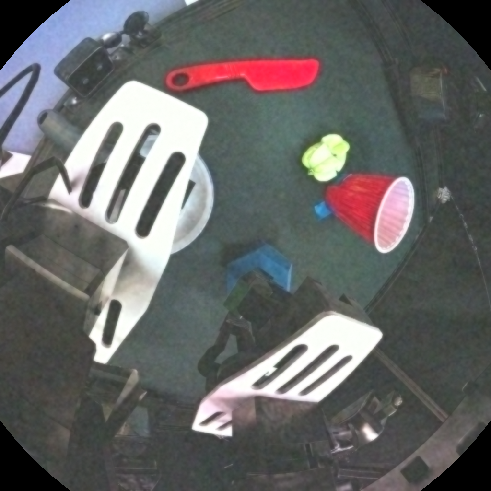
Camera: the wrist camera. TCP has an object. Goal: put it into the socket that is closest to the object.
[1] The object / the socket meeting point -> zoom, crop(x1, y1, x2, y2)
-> crop(210, 230, 310, 330)
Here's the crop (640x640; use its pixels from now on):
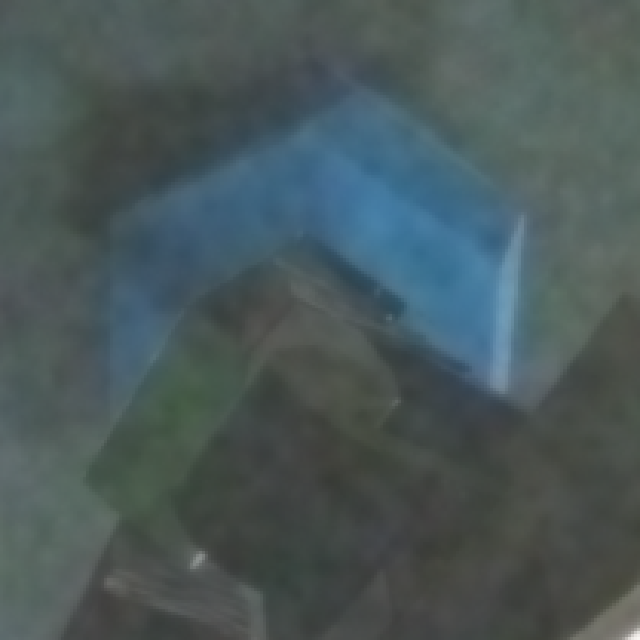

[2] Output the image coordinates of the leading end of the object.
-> (286, 365)

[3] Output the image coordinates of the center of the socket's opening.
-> (291, 354)

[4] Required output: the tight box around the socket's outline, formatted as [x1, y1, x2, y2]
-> [179, 224, 411, 475]

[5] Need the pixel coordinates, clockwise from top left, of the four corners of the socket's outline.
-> (296, 224), (411, 306), (287, 475), (179, 396)

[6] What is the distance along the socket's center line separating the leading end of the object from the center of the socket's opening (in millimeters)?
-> 12

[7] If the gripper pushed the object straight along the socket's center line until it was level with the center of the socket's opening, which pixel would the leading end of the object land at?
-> (304, 343)

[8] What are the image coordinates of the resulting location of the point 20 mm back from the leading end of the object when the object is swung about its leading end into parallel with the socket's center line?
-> (251, 409)

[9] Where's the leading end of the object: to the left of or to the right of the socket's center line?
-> Right

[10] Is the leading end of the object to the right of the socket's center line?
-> Yes

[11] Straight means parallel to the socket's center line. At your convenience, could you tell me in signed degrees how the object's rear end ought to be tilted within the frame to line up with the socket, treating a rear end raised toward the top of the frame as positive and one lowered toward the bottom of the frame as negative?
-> -2°

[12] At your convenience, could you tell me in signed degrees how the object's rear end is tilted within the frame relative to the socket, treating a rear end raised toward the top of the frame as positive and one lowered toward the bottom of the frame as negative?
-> +2°

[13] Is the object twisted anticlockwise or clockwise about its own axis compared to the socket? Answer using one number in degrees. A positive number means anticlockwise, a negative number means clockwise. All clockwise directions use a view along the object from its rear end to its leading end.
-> 3

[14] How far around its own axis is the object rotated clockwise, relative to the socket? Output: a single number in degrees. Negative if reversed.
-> -3

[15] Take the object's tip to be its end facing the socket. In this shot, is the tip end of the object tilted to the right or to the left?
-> It's tilted to the right.

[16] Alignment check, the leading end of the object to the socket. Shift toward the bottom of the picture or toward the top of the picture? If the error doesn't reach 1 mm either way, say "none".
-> Down

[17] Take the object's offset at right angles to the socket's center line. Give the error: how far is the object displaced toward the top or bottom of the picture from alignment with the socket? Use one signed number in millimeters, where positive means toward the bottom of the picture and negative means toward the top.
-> -2 mm
